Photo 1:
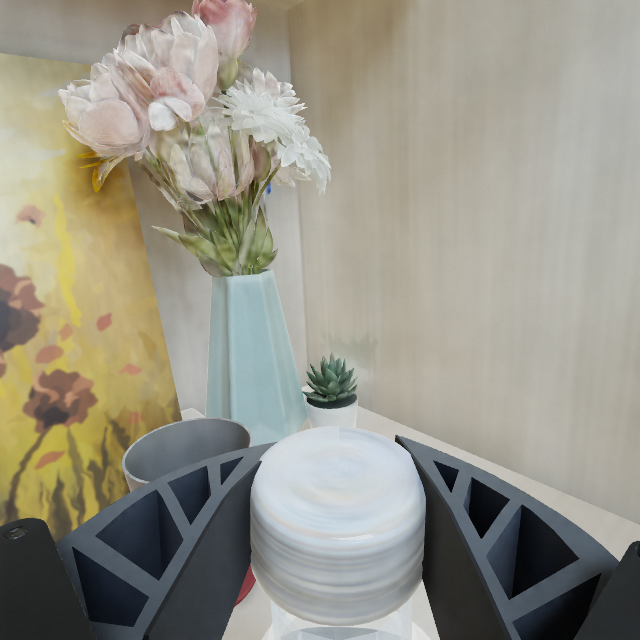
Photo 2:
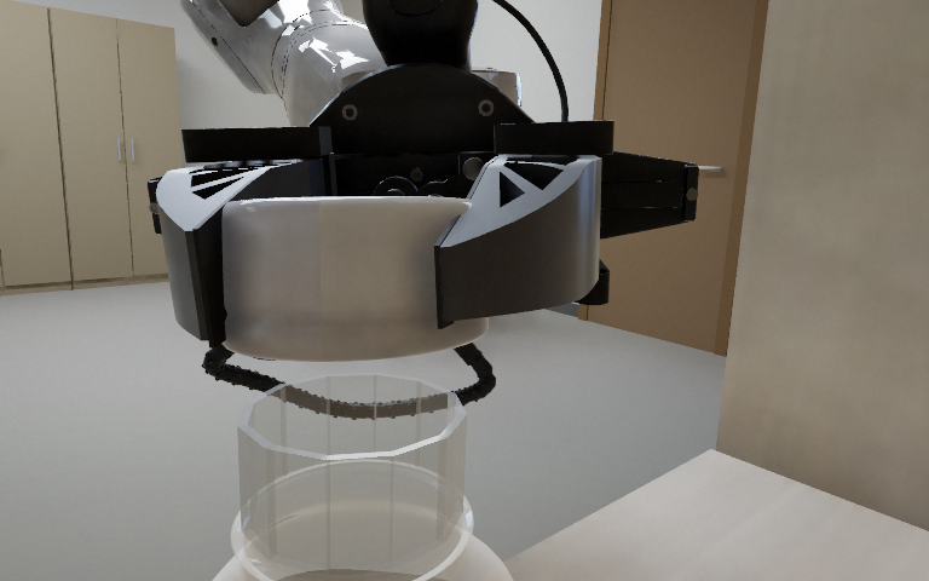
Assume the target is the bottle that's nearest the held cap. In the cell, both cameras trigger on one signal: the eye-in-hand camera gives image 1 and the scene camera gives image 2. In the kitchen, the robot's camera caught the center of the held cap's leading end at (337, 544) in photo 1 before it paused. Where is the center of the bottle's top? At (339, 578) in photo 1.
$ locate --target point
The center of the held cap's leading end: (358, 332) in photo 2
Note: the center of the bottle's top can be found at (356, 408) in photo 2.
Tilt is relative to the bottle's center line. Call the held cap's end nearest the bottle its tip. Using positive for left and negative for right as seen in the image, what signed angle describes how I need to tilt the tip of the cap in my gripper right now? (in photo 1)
-3°
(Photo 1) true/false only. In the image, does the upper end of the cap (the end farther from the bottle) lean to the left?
false
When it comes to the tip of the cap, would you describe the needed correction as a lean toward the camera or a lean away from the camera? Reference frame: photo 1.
Toward
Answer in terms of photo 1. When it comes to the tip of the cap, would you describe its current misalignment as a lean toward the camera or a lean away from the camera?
Away
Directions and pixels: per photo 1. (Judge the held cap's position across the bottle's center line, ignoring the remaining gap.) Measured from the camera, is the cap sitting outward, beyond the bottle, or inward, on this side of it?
Inward
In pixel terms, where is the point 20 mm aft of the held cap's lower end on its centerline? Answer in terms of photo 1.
(338, 473)
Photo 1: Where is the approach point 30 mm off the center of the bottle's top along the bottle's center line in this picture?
(333, 471)
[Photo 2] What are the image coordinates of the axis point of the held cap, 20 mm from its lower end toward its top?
(354, 205)
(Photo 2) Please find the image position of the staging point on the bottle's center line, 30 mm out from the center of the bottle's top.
(356, 218)
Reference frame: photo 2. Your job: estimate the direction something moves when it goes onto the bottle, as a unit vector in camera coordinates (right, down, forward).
[-0.04, 0.98, 0.19]
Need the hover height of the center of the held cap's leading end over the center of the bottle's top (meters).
0.0118 m
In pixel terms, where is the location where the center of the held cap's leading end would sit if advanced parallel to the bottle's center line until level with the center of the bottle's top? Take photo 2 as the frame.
(358, 403)
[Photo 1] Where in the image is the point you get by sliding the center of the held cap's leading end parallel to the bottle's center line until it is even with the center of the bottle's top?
(339, 585)
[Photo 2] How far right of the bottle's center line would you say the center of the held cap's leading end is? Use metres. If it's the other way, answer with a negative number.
0.0004
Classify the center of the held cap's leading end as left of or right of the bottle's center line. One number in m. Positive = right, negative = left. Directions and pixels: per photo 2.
0.0004
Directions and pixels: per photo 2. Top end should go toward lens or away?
toward
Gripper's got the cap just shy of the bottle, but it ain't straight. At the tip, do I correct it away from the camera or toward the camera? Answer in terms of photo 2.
Away
